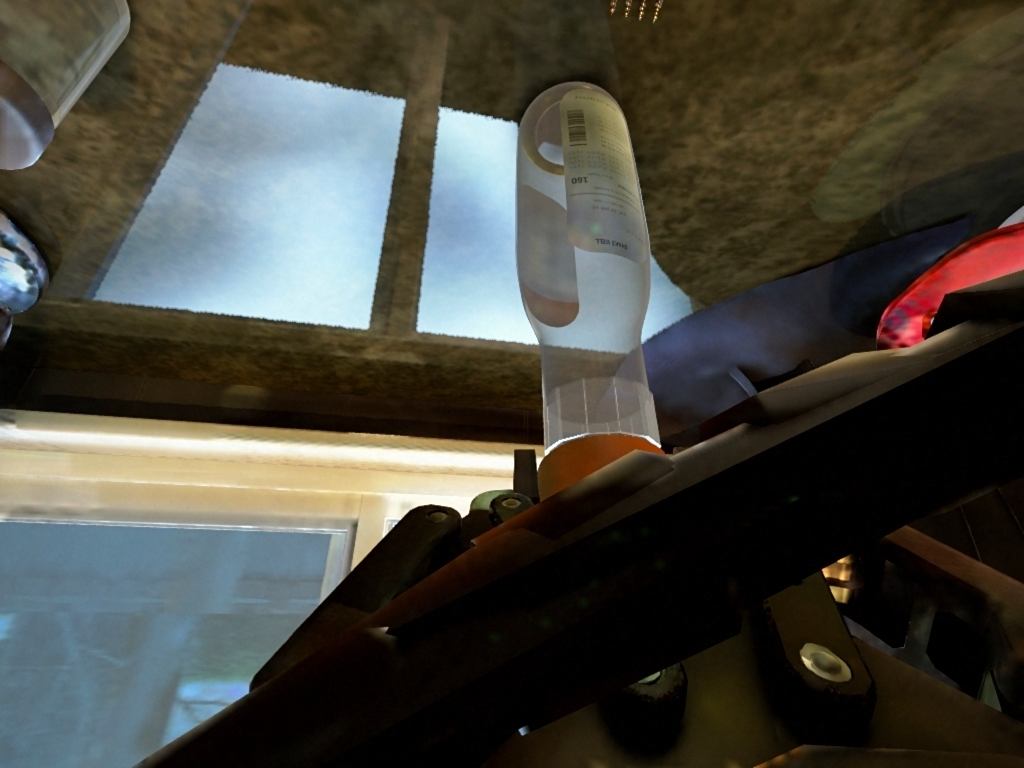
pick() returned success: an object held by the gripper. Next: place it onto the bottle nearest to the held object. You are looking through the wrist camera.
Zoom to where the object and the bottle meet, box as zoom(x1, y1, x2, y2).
zoom(490, 340, 690, 540)
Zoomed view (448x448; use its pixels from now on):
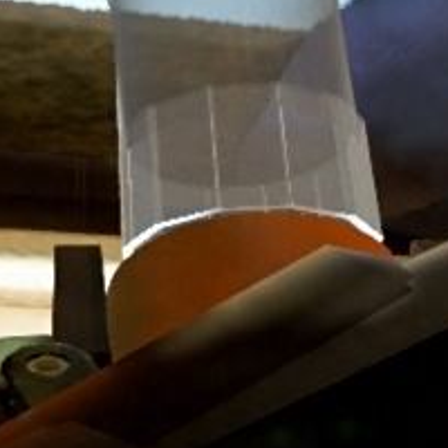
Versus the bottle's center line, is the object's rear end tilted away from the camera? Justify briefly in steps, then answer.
Leading end at (250,288)
10 mm back along its center line: (258,347)
If it were straight, that would be at (256,352)
The difference has a component of 3.1 px towards the camera
At about 1.77 px/mm, that's 3.1 / 1.77 = 1.8 mm
Its rear end leans asin(1.8 / 10) = 10° that way, so its leading end points away from the camera
Answer: No
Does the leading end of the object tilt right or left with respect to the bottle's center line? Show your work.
Leading end at (250,288)
10 mm back along its center line: (258,347)
If it were straight, that would be at (256,352)
The difference has a component of 2.4 px right
At about 6.69 px/mm, that's 2.4 / 6.69 = 0.4 mm
Its rear end leans asin(0.4 / 10) = 2° that way, so its leading end points left
Answer: Left
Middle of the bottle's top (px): (249,255)
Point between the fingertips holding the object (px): (248,294)
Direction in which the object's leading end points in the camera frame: [0.00, -0.78, 0.63]
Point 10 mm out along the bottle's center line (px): (255,316)
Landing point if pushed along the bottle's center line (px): (247,255)
